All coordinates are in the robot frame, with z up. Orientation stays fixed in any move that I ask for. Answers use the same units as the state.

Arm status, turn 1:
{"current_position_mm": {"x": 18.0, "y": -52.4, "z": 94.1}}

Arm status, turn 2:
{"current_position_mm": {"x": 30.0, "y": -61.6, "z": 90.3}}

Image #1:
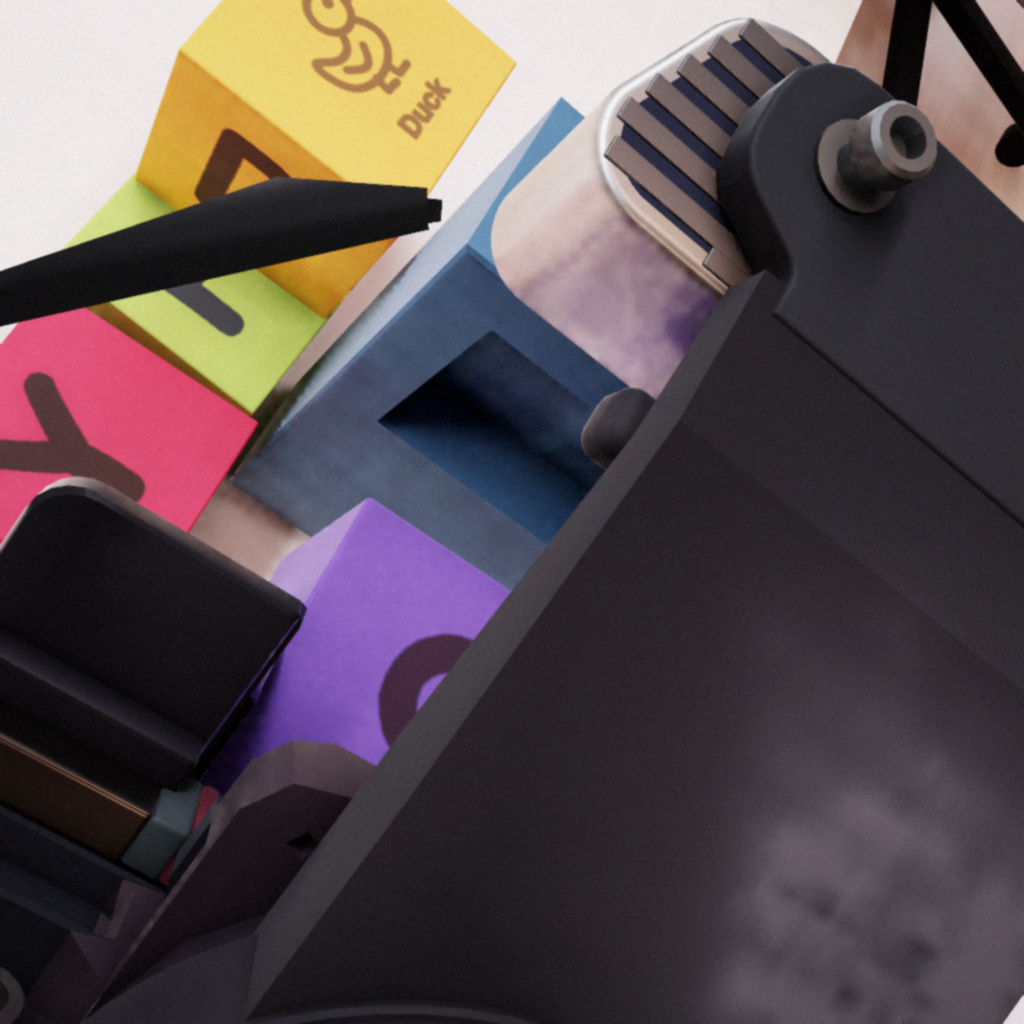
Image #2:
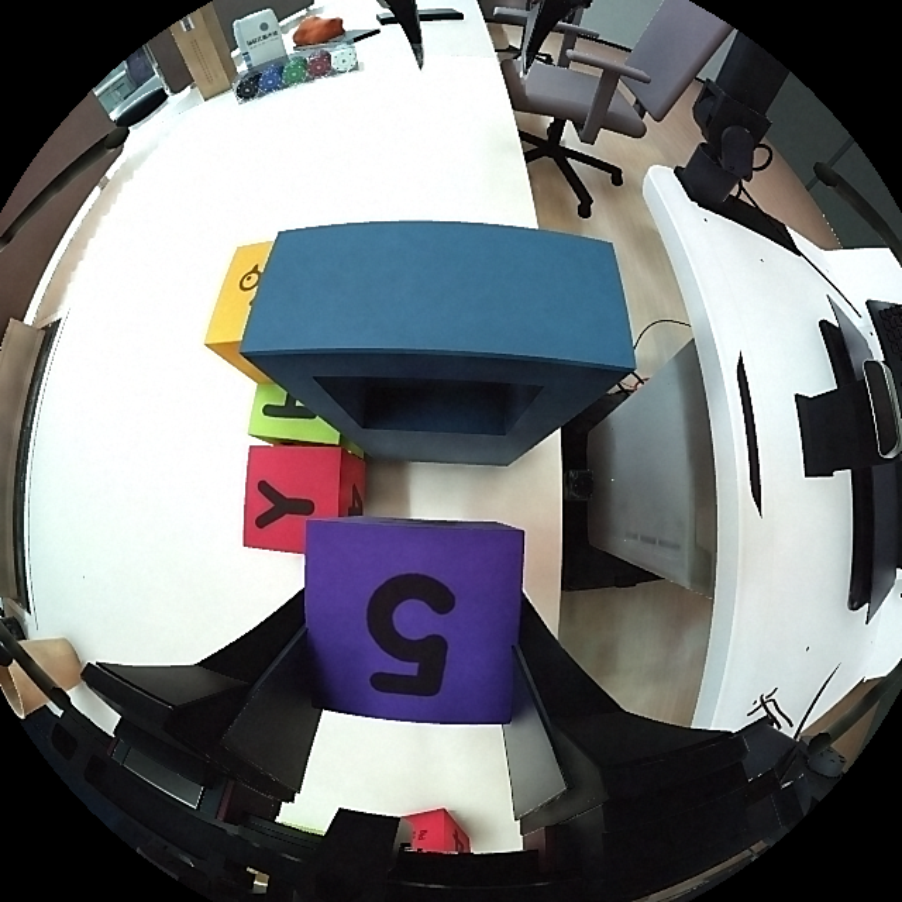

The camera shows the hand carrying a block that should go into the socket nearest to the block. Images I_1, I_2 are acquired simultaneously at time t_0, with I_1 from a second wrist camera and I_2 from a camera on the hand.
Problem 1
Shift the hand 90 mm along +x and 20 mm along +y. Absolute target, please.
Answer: {"x": 120.0, "y": -41.6, "z": 90.3}
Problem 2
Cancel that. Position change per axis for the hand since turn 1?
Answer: {"x": 12.0, "y": -9.2, "z": -3.8}
